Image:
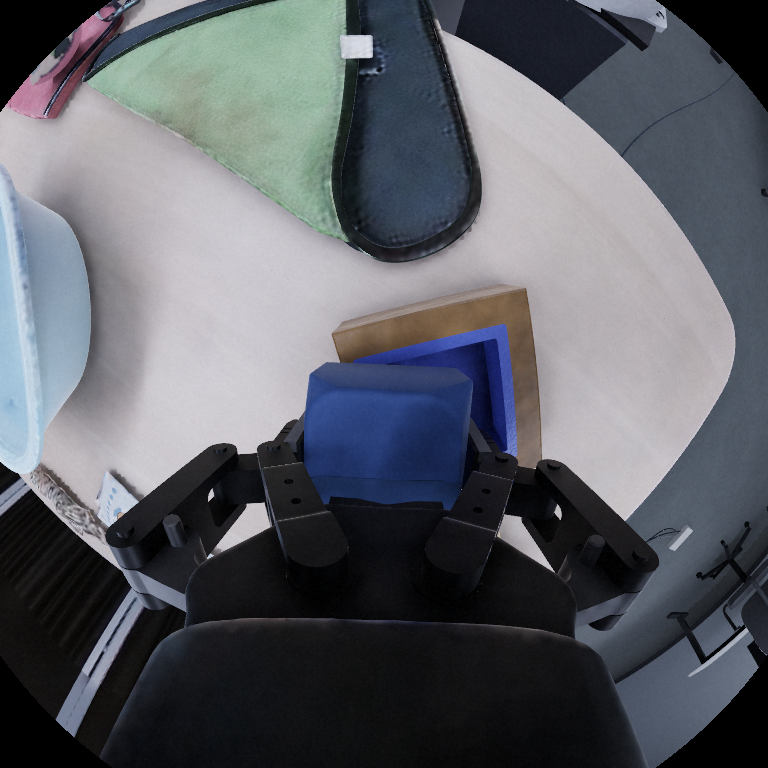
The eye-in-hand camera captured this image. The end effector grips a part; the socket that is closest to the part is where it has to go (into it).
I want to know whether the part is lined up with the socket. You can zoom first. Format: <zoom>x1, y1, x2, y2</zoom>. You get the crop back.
<zoom>200, 220, 570, 590</zoom>
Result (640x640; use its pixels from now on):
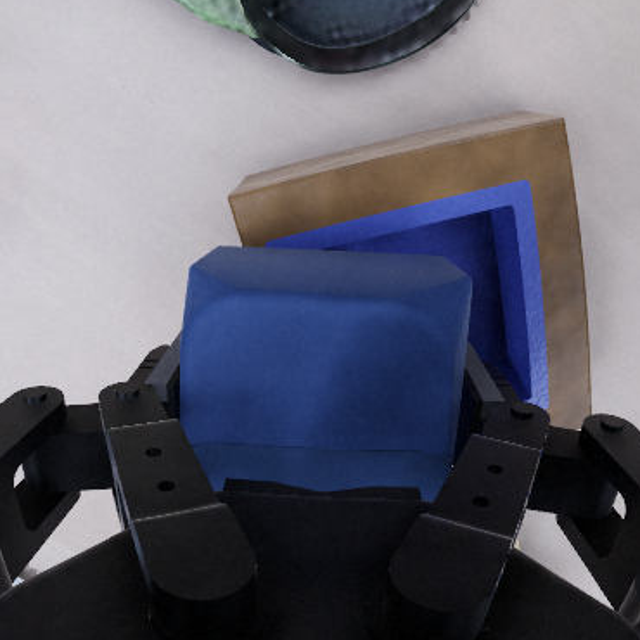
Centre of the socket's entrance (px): [425, 335]
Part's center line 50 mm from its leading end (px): [324, 443]
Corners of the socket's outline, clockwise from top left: [289, 257], [512, 204], [536, 399], [345, 445]
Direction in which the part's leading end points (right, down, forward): [0.02, -0.20, 0.98]
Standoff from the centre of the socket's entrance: 8.0 mm
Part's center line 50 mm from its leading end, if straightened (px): [321, 471]
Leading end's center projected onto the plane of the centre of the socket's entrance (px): [325, 350]
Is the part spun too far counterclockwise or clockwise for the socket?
Clockwise
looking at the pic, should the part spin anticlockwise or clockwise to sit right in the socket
anticlockwise
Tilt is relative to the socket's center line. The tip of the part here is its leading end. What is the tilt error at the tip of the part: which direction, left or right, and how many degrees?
Left, 2.1°
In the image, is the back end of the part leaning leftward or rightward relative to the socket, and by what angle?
Rightward, 2.1°
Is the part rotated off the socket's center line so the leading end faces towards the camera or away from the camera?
Away
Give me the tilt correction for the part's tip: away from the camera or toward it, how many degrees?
Toward the camera, 8.3°
